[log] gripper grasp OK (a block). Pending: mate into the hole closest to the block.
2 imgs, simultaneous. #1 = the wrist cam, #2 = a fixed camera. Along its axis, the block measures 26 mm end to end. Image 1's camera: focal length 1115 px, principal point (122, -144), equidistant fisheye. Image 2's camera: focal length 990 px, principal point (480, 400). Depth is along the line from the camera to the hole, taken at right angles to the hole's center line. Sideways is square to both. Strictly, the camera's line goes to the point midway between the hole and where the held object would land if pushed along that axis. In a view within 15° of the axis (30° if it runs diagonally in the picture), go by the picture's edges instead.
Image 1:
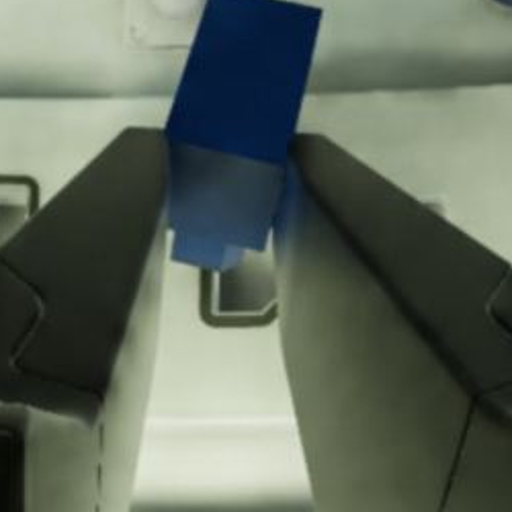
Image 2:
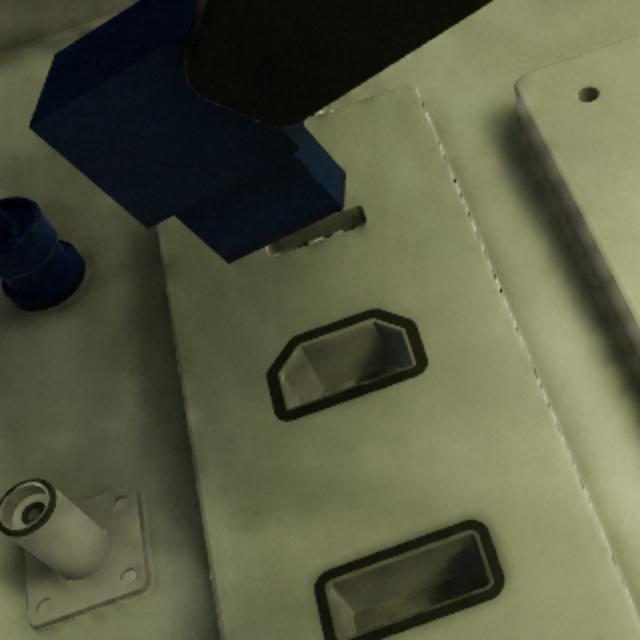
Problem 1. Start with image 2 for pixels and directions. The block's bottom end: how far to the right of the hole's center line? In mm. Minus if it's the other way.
+1.9
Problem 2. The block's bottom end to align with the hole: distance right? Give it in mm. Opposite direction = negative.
-1.9
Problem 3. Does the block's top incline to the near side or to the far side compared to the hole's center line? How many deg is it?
11° to the far side
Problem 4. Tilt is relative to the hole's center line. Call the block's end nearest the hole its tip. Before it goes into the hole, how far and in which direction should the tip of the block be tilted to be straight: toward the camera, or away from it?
11° away from the camera
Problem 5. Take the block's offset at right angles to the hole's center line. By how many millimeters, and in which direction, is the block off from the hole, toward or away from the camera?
3.5 mm toward the camera
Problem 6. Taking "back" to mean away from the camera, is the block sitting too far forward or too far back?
too far forward
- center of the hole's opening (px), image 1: (250, 249)
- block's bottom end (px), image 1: (221, 210)
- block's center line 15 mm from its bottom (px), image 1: (235, 136)
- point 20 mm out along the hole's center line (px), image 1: (249, 216)
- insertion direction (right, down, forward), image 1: [0.12, 0.53, 0.84]
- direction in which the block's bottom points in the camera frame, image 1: [-0.03, 0.77, 0.64]
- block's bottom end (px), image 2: (287, 213)
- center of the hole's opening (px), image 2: (343, 359)
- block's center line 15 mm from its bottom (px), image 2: (197, 123)
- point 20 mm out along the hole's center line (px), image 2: (298, 271)
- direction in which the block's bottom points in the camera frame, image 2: [0.49, 0.50, 0.71]
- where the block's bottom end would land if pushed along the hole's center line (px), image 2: (363, 370)
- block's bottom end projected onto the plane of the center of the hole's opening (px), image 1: (228, 264)
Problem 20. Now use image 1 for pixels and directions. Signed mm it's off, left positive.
3.3 mm
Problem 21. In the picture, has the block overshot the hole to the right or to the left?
It has overshot to the left.
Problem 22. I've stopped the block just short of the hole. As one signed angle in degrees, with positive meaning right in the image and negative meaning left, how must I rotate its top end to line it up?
-8°
